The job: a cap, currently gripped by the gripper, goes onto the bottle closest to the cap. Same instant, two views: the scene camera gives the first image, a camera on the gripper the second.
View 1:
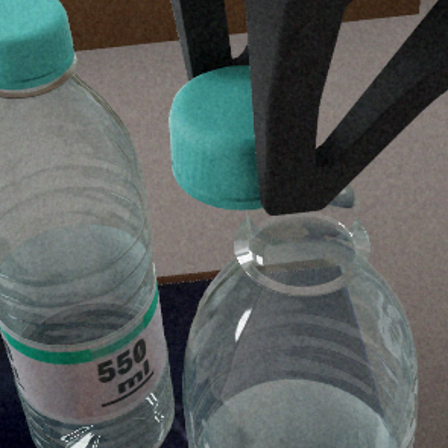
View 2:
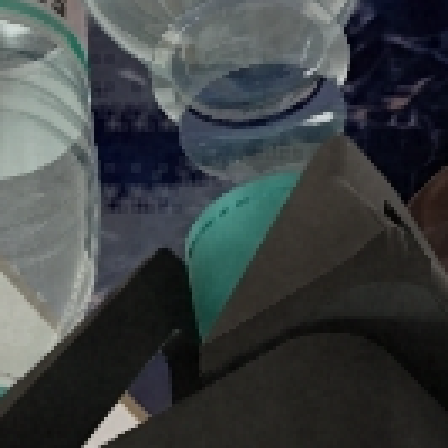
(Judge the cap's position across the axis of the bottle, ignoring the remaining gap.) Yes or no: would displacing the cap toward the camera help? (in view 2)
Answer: Yes
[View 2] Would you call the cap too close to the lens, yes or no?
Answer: No
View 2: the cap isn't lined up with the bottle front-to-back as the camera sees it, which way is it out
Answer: back, away from the camera
